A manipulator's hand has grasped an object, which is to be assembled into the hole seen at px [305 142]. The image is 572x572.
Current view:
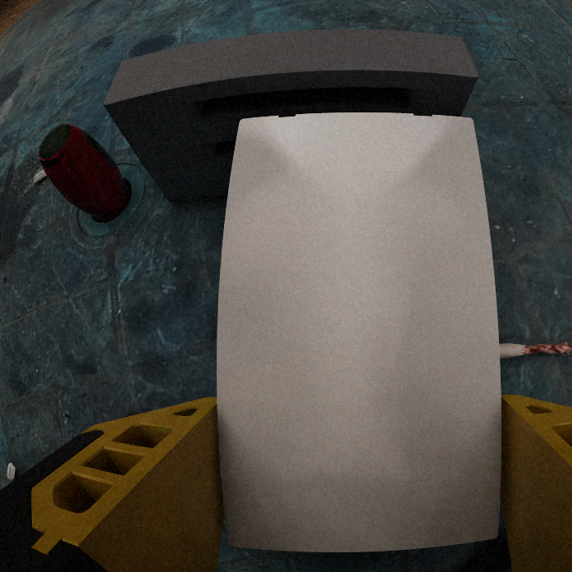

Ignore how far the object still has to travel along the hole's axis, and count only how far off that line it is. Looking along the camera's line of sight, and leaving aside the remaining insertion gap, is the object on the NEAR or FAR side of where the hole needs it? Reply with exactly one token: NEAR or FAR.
NEAR
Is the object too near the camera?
Yes
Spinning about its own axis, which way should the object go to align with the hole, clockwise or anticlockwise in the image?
It should go clockwise.
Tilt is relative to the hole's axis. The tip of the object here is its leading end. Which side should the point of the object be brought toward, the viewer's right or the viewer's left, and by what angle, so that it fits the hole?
The viewer's left, 4.5°
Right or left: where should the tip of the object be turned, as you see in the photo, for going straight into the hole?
left
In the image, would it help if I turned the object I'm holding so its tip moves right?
No
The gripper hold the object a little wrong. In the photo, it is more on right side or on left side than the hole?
Right side
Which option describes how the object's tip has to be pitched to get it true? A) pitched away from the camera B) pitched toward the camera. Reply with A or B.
A
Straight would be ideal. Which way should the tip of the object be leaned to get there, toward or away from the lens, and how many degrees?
Away from the lens, 4.2°
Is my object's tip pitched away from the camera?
No.
